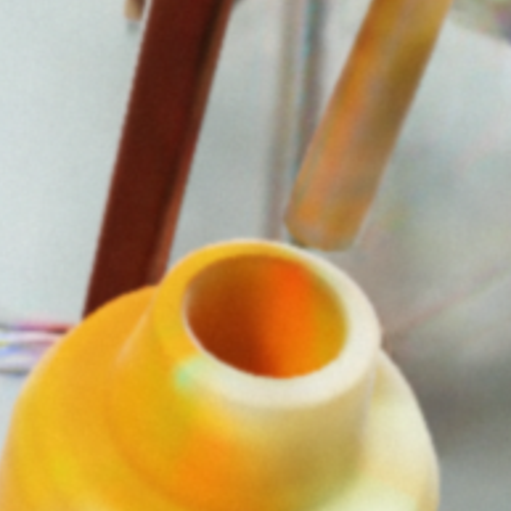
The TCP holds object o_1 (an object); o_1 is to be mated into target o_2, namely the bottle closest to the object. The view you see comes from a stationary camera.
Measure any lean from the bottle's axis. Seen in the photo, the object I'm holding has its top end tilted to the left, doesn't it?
No
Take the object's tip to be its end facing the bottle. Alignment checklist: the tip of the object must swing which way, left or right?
right
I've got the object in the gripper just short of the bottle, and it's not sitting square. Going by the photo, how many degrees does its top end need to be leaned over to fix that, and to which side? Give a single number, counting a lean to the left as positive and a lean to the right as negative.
1.5°
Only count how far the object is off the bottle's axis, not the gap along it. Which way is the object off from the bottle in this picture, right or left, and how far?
Right, 2.1 mm
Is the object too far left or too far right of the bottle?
right
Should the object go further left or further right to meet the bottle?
left
